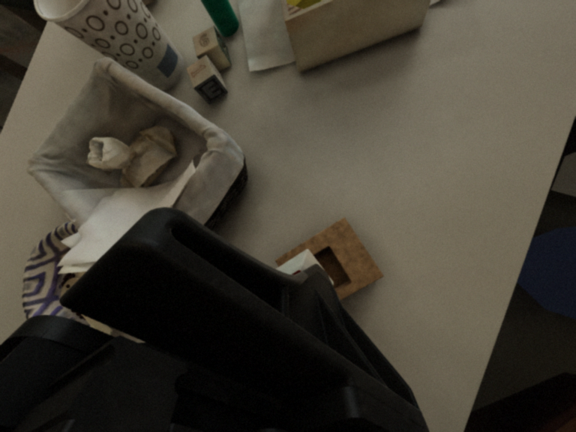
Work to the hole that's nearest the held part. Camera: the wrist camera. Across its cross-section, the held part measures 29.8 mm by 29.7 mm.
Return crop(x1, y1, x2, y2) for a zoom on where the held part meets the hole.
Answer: crop(260, 190, 410, 340)
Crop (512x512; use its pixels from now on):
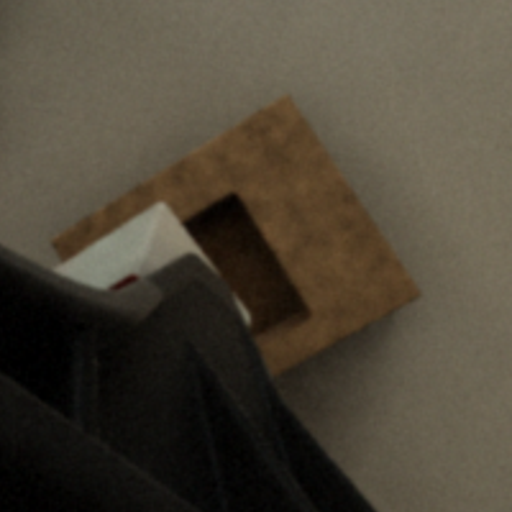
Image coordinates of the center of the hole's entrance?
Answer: (212, 287)
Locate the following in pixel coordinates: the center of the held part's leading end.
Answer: (148, 294)
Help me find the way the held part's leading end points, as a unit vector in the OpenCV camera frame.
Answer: [0.23, -0.23, 0.94]
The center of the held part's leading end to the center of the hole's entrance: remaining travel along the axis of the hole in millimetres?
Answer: Hard to tell from nearly end-on: roughly 30 to 50 mm. A look from the side would settle it.
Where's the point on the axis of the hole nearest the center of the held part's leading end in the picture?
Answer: (192, 312)
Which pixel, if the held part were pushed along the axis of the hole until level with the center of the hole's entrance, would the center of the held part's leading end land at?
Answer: (175, 272)
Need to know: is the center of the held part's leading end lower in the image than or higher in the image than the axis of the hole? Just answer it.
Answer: Higher
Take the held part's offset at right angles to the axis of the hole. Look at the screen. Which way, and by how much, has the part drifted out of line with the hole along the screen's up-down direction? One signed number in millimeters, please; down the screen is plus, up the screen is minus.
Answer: -3 mm
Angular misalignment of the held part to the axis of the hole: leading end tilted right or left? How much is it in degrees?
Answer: Unclear from this view: somewhere between 9° left and 21° right. A closer look or another angle would help.
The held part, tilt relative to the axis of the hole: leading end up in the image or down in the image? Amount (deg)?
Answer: Hard to tell from this view: probably between 39° up and 9° up. A closer look or another angle would help.
